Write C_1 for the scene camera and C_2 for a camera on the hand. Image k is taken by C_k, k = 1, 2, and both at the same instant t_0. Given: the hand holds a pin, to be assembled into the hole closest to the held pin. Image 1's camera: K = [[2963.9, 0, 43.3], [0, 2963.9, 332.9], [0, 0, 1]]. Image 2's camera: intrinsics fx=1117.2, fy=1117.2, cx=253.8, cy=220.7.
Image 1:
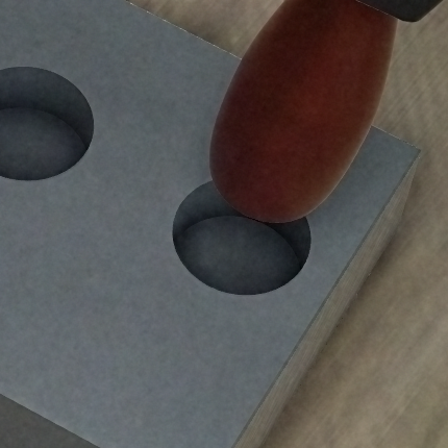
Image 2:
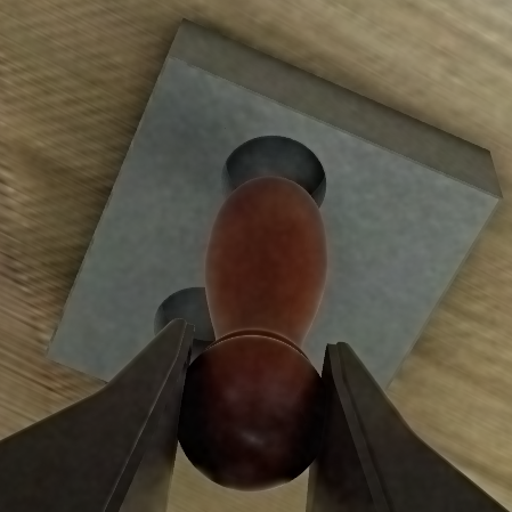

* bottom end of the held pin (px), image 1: x=267, y=171
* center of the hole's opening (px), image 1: x=241, y=235
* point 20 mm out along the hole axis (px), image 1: x=258, y=156
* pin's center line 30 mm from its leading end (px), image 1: x=326, y=51
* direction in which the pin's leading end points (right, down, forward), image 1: [-0.18, 0.46, 0.87]
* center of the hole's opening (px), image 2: x=273, y=184
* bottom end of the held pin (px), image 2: x=270, y=221
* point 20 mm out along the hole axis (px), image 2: x=266, y=236
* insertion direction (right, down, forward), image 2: [0.07, -0.46, 0.88]
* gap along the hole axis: 17 mm
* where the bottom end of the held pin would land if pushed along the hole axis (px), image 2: x=276, y=176
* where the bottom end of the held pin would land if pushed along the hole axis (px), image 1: x=252, y=239
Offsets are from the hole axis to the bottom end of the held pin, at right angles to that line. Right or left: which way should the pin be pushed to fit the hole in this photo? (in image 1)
It should be pushed to the left.
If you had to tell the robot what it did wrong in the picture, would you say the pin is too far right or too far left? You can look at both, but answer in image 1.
I'd say it's too far right.
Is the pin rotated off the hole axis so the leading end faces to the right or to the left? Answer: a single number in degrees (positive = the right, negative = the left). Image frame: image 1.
-7
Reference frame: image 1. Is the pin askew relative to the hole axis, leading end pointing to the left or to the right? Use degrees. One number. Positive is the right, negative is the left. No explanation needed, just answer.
-7
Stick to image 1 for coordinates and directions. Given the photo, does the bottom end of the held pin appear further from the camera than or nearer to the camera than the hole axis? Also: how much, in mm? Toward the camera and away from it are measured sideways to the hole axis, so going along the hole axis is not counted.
0 mm
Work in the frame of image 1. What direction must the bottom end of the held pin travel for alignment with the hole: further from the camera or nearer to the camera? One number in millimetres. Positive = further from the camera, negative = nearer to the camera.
0
